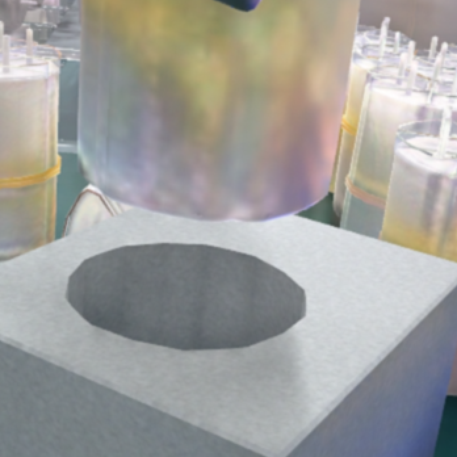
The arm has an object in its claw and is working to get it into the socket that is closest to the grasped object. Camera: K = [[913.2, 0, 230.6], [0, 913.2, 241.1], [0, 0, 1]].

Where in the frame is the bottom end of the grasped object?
[203, 180]
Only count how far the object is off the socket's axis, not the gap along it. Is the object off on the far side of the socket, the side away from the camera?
No
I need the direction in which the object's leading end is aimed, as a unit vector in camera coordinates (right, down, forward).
[-0.10, 0.92, 0.38]
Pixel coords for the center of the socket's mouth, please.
[187, 289]
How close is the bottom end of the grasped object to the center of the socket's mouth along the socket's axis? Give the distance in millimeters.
23 mm
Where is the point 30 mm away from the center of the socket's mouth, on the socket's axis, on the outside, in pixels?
[200, 121]
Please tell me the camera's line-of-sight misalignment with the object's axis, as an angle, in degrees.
71
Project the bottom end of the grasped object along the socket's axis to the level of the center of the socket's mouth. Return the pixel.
[191, 316]
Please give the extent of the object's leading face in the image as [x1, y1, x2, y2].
[79, 143, 326, 227]
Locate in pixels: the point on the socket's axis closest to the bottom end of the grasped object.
[197, 160]
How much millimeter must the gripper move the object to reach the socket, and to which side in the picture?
1 mm to the left
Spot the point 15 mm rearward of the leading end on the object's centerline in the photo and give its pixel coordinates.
[212, 83]
